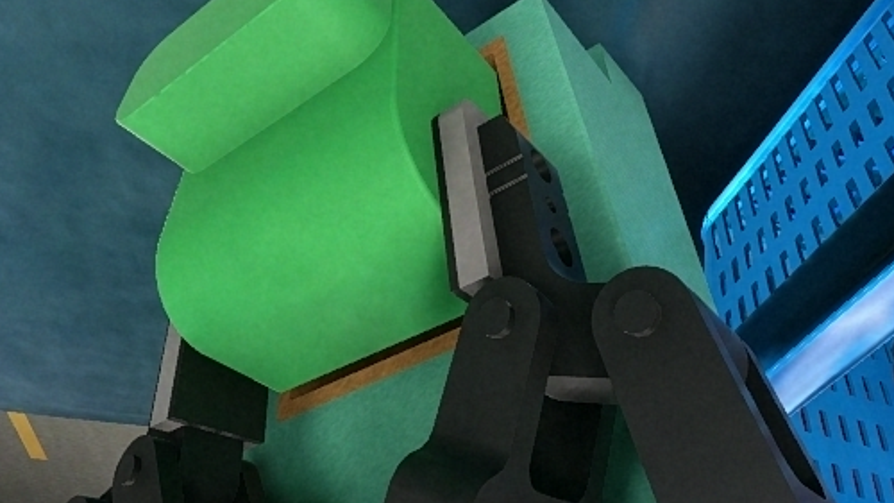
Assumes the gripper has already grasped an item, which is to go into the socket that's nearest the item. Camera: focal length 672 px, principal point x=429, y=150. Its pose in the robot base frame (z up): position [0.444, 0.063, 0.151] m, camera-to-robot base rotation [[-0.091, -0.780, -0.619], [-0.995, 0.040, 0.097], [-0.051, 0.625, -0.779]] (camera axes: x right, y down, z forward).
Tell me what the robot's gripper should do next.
Swing the item's rear end 4° toward the bottom of the picture and 5° to the near side, pivoting on its leading end. Shift the item 5 mm to the far side. Then slide it straight in.
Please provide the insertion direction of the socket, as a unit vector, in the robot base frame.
[-0.83, -0.52, -0.21]
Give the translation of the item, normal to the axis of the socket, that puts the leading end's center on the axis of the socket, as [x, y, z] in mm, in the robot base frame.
[-0.3, 2.5, -5.0]
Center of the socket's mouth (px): x=397, y=216
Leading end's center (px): x=394, y=222
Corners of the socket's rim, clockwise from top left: x=300, y=171, x=493, y=52, x=549, y=288, x=289, y=401
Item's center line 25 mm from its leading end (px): x=317, y=161
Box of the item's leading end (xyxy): [278, 71, 526, 394]
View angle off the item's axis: 55°
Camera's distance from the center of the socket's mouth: 16.2 cm
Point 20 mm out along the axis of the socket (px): x=340, y=177
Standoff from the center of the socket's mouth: 4 mm
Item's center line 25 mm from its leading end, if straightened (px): x=317, y=171
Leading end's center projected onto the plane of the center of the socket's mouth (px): x=405, y=230
